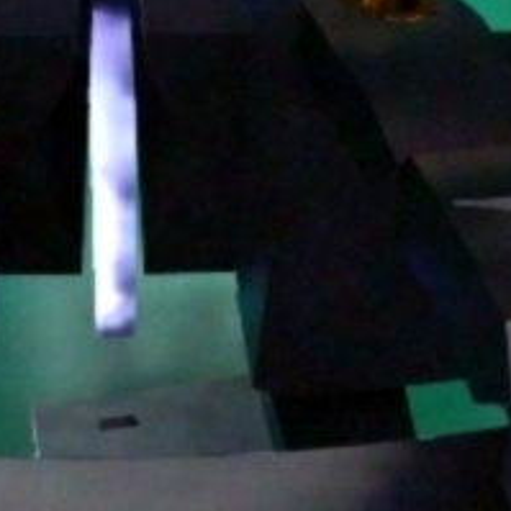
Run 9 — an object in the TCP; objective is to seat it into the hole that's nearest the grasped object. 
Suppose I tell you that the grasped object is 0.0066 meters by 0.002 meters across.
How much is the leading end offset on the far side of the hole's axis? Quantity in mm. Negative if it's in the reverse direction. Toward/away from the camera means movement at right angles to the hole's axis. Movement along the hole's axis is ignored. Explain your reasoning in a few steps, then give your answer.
Leading end at x=115, y=333, hole at x=118, y=422
Gap along the axis ≈ 23.2 mm
Pushed straight in, it lands at x=115, y=415
Its miss has a component of 7.0 px further from the camera
Scale that way ≈ 3.93 px/mm
Offset = 7.0 / 3.93 = 1.8 mm
Answer: 1.8
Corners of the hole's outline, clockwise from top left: x=98, y=419, x=135, y=414, x=138, y=425, x=100, y=430
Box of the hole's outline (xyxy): [98, 414, 138, 430]
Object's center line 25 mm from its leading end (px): x=114, y=221
